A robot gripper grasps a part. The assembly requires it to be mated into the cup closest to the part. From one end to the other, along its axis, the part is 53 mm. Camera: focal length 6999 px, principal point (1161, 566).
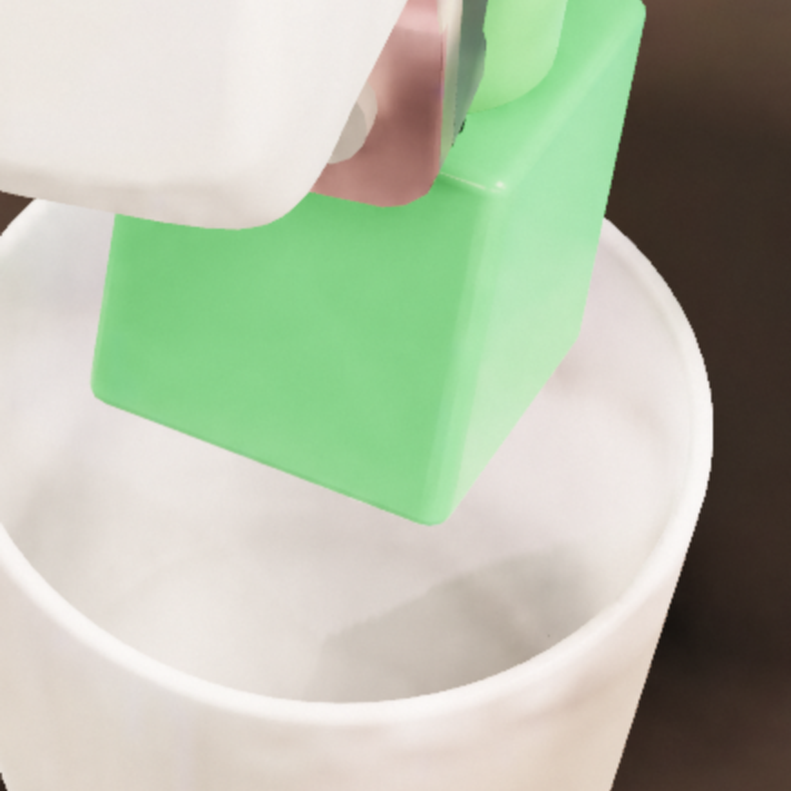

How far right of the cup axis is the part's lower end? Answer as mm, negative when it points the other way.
0.3

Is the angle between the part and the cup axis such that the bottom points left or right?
Left

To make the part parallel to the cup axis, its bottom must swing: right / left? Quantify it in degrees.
5° right

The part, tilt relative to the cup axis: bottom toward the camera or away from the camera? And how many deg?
15° toward

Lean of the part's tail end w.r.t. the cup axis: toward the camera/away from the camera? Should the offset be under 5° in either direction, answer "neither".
Away

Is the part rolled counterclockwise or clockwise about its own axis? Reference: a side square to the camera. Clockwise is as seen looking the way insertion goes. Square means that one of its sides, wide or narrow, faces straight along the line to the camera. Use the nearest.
Clockwise

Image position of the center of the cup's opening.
(330, 404)

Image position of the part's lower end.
(336, 368)

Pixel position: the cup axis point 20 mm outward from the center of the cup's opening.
(340, 254)

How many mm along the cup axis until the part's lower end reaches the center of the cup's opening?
5.2 mm

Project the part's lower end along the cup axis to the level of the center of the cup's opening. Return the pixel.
(334, 406)

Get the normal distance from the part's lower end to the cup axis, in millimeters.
0.4
